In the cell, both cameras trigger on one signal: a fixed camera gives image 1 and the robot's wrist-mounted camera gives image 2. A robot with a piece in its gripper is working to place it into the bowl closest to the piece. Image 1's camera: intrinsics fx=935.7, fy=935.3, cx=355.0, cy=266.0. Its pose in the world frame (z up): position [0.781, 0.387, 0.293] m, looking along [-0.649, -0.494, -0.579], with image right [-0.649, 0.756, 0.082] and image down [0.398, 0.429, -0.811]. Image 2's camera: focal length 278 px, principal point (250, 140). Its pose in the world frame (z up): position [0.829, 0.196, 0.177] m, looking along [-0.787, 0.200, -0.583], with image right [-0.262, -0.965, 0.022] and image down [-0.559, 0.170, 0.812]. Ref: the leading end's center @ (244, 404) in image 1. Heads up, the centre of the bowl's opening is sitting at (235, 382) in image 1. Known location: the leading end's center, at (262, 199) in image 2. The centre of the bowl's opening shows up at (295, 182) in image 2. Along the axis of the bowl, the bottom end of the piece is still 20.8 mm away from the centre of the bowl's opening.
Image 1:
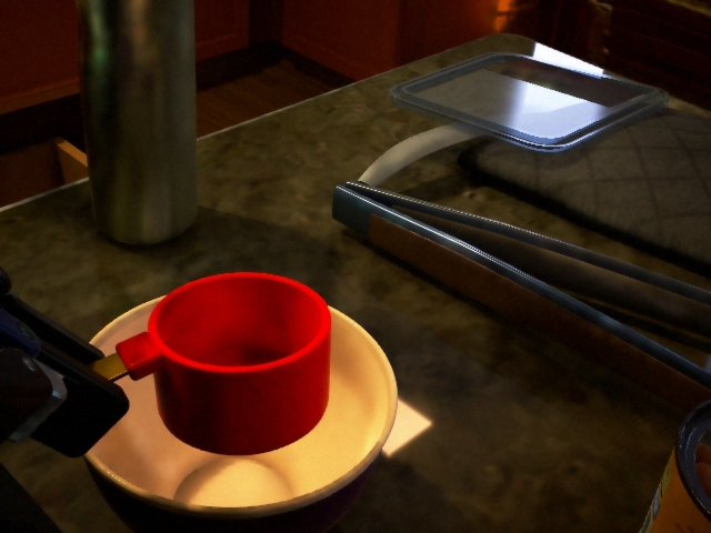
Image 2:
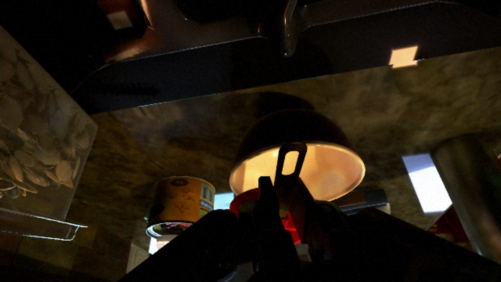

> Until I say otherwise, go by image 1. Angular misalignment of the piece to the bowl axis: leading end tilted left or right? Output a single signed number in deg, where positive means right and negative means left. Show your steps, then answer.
Leading end at (244, 404)
30 mm back along its center line: (240, 322)
If it were straight, that would be at (245, 329)
The difference has a component of 5.2 px left
At about 3.47 px/mm, that's 5.2 / 3.47 = 1.5 mm
Its rear end leans asin(1.5 / 30) = 3° that way, so its leading end points right
Final answer: 3

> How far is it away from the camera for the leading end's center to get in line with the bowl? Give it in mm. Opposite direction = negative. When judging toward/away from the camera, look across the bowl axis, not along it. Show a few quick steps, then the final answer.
Image 1: leading end at (244, 404), bowl at (235, 382)
Image 2: leading end at (262, 199), bowl at (295, 182)
Let g be the gap along the axis, d the offset away from image 1's camera, and s the offset to the right in image 1
s ≈ 2.9 mm
In image 1 it looks -6.8 mm out along the axis: 0.73 g + 0.68 d = -6.8
In image 2 it looks -26.7 mm across the axis (right is positive): 0.77 d - 0.64 s = -26.7
Solving: g = 20.7 mm, d = -32.3 mm
Final answer: 32.3

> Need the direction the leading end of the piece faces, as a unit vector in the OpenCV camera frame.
[-0.02, 0.87, 0.50]

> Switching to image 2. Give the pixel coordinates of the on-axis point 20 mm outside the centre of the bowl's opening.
(298, 204)

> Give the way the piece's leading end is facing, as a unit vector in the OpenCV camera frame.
[-0.14, -0.81, 0.57]

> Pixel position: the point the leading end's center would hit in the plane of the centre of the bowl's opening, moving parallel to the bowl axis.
(261, 175)

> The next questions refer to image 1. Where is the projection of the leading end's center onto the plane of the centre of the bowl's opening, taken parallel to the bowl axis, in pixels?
(243, 451)

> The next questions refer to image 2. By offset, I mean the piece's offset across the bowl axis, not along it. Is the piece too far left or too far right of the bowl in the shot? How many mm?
Left, 27.9 mm

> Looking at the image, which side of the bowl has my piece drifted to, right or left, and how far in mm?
Left, 27.9 mm

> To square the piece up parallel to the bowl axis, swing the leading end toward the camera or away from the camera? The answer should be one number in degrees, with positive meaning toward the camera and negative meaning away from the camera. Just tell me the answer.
-1
